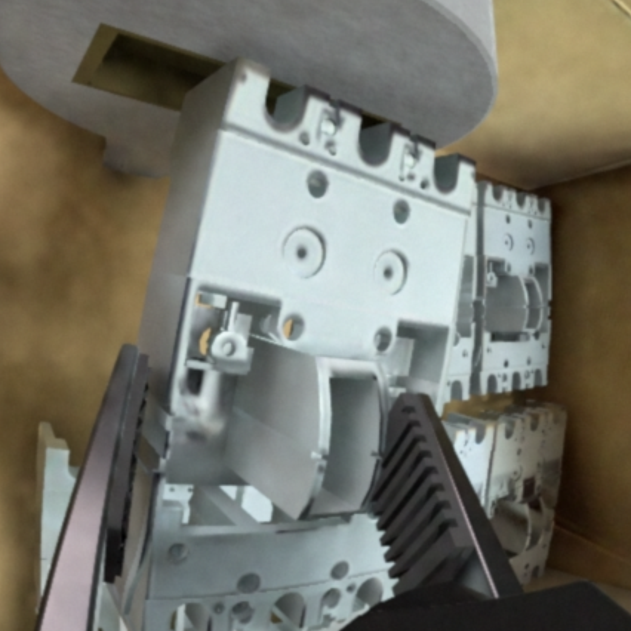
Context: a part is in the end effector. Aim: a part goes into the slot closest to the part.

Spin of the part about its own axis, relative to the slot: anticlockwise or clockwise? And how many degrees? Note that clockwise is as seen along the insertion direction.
anticlockwise, 1°
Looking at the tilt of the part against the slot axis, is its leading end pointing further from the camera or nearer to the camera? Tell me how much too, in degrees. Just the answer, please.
nearer, 1°
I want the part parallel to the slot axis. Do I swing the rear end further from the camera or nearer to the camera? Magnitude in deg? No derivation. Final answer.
nearer, 1°
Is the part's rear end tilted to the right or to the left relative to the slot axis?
left
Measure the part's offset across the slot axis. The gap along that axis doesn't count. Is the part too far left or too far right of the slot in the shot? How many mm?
Right, 27.4 mm
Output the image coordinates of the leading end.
[337, 127]
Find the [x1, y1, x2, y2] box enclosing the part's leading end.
[185, 55, 476, 174]
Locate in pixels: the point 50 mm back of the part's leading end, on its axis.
[303, 318]
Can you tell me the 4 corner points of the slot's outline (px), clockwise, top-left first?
[118, 32], [386, 122], [317, 148], [87, 83]
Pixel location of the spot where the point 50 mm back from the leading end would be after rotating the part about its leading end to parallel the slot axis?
[324, 320]
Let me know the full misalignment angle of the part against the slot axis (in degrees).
6°
